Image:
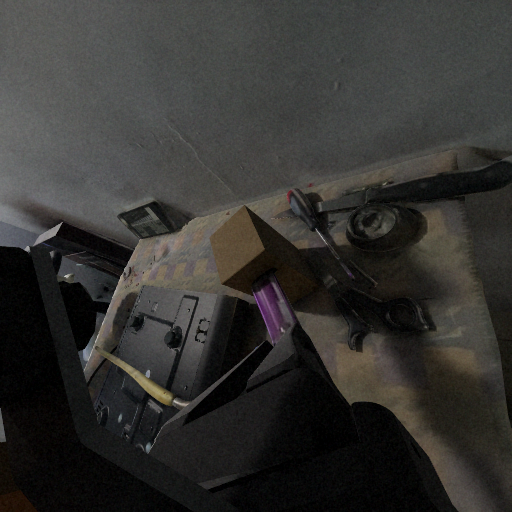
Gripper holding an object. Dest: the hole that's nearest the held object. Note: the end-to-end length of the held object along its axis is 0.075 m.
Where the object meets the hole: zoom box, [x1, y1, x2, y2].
[200, 240, 320, 360]
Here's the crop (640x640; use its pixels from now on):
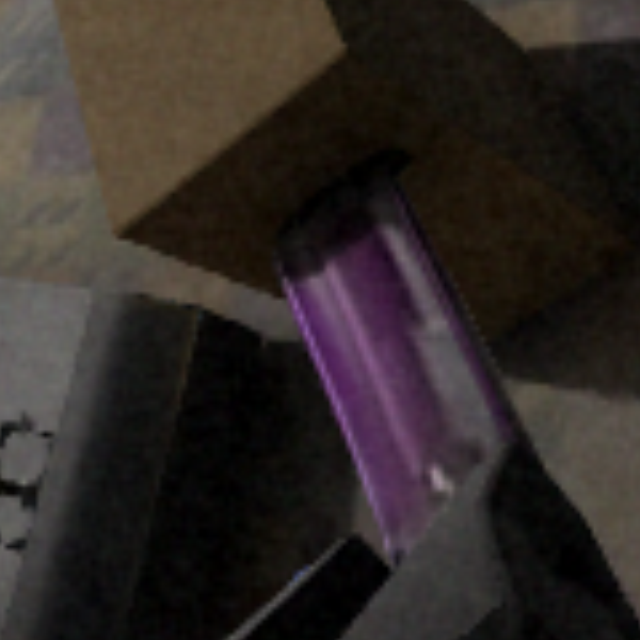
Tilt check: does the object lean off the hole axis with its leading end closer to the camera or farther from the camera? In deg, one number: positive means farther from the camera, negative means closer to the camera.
-5.2
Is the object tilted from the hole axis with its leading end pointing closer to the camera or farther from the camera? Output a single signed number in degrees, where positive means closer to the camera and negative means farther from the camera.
5.2
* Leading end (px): (330, 216)
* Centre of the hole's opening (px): (340, 197)
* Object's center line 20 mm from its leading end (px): (382, 337)
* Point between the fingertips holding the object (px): (458, 530)
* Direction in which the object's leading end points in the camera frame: [-0.34, -0.76, 0.56]
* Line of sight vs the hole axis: 56.9 degrees
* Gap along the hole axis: 4 mm
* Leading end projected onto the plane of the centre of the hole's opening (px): (322, 196)
